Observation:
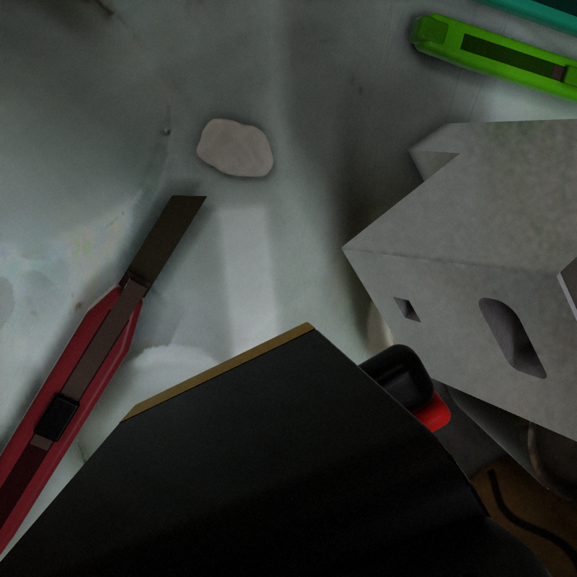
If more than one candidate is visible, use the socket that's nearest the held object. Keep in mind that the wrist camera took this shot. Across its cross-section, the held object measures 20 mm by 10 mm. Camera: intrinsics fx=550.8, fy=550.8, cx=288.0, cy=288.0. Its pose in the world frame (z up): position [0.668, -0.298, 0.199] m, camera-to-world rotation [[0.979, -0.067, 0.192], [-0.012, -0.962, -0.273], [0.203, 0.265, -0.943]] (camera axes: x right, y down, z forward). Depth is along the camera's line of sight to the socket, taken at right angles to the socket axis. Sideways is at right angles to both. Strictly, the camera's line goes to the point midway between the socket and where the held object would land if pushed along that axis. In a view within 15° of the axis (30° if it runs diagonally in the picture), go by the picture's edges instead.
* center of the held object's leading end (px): [430, 378]
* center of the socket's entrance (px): [511, 337]
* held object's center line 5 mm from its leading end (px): [409, 390]
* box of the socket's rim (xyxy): [478, 297, 546, 378]
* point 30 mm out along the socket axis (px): [407, 435]
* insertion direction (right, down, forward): [0.76, -0.60, 0.24]
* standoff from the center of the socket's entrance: 16.6 mm
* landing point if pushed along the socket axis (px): [483, 329]
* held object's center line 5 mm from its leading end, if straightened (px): [413, 393]
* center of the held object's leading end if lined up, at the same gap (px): [455, 389]
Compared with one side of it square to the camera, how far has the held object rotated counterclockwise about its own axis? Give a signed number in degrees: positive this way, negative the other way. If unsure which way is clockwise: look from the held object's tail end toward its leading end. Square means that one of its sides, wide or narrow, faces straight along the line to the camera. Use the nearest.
-36
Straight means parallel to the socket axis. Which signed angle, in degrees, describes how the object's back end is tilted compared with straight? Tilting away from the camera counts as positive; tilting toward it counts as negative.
+14°
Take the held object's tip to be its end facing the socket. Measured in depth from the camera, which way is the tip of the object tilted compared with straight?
Toward the camera
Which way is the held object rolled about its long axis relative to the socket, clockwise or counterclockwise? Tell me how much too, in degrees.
clockwise, 1°
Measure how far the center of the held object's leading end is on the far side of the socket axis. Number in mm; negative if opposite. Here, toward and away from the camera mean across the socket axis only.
6.0
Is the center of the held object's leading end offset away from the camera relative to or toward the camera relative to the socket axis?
away
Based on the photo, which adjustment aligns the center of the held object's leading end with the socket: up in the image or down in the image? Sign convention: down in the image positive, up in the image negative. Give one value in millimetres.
5.0
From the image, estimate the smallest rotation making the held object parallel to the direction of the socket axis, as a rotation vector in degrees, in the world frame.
[-9, 16, 1]
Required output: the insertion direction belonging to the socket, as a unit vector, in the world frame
[0.83, 0.50, -0.23]
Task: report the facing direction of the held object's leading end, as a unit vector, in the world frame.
[0.86, 0.50, 0.09]
